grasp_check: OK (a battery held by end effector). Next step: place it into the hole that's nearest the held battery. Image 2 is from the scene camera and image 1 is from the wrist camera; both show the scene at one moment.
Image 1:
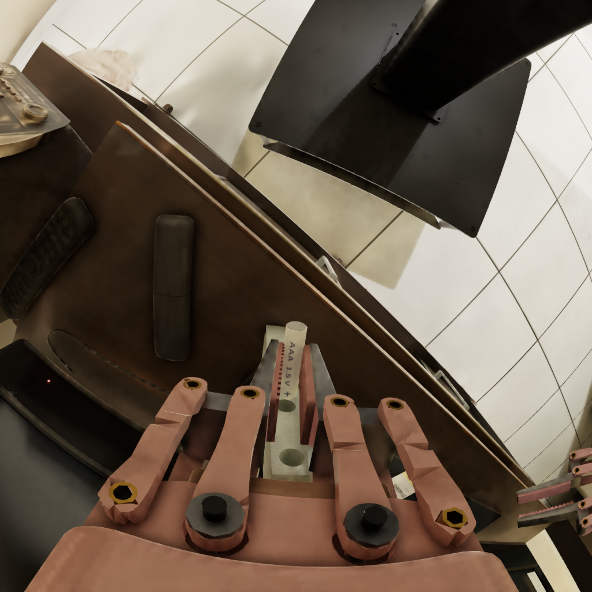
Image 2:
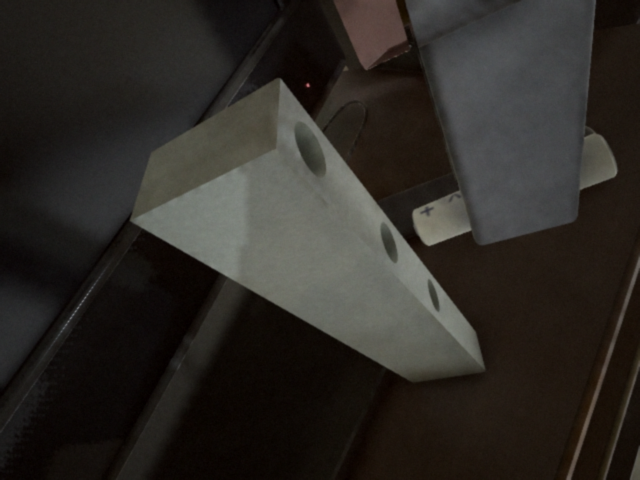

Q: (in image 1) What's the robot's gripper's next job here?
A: Tilt the battery's back end 4° away from the camera, pivoting on its leading end. Shift the battery 2 mm away from the camera. Then guide it straight in.
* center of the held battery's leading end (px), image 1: (287,395)
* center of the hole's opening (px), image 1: (285,405)
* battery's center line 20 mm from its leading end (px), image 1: (291,366)
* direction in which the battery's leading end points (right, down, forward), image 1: [-0.12, 0.93, 0.35]
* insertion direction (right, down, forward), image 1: [-0.14, 0.95, 0.28]
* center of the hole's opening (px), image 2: (389,242)
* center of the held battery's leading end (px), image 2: (416,229)
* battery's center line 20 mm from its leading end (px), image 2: (492,199)
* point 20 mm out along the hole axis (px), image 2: (461,219)
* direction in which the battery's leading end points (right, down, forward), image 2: [-0.82, 0.36, 0.45]
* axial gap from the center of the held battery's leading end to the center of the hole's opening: 8 mm
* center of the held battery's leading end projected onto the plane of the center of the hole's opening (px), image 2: (387,239)
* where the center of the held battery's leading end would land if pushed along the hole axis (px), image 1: (285,407)
